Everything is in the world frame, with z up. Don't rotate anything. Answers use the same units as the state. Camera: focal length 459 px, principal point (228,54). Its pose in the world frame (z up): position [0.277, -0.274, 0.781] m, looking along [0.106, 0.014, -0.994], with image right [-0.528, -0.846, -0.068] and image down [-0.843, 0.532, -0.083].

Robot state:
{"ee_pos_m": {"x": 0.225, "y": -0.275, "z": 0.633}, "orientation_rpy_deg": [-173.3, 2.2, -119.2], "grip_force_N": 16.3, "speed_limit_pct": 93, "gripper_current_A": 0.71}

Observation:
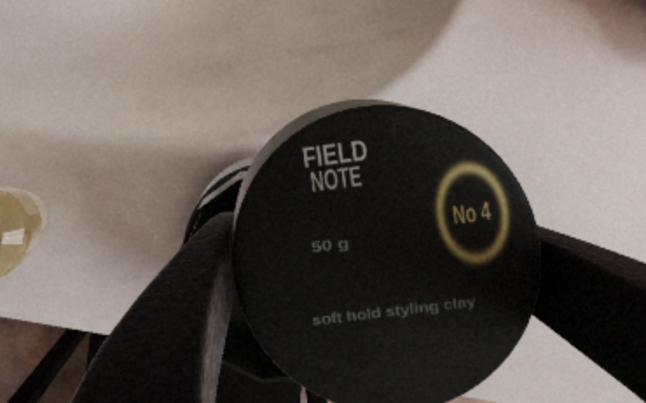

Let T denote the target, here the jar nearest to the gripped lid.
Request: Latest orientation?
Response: [-173.3, 2.2, -119.2]

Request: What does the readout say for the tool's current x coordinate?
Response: 0.225
